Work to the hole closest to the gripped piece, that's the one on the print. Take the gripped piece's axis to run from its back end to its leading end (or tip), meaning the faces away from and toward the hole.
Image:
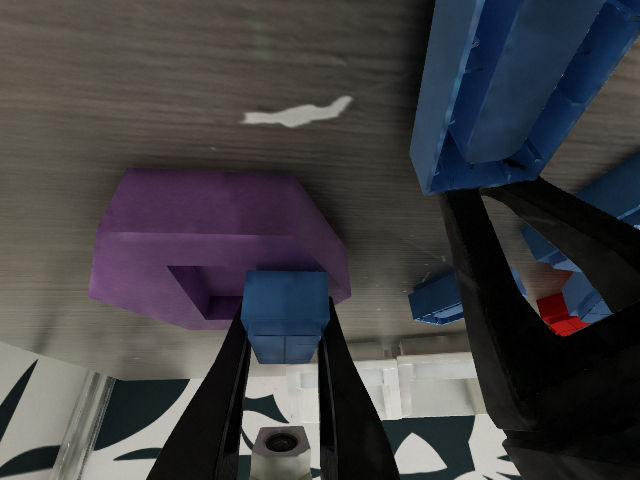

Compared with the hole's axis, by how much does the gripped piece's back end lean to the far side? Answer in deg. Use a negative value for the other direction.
1

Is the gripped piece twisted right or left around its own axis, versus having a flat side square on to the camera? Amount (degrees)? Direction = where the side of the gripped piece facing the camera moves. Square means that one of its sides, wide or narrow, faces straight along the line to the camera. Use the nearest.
0 degrees

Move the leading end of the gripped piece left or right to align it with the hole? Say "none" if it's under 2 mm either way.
left

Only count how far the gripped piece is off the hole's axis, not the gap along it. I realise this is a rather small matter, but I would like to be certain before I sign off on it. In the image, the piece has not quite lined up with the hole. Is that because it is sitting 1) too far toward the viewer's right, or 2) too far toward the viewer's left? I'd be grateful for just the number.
1

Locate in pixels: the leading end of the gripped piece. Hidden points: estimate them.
[286, 300]

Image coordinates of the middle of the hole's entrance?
[226, 298]

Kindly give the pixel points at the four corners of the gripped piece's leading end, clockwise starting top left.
[246, 269], [327, 271], [313, 320], [258, 319]

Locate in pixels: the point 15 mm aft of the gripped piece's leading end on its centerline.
[285, 331]

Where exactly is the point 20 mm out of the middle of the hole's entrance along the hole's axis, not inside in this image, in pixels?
[219, 340]

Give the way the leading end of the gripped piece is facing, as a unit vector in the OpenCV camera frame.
[-0.03, -0.84, 0.54]

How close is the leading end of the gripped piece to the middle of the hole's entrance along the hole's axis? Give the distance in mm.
2 mm

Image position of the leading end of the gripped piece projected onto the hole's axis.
[225, 302]

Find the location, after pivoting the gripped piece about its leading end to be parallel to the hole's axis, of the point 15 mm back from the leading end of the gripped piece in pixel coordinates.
[286, 331]

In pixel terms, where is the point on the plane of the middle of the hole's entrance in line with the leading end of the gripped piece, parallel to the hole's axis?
[286, 295]
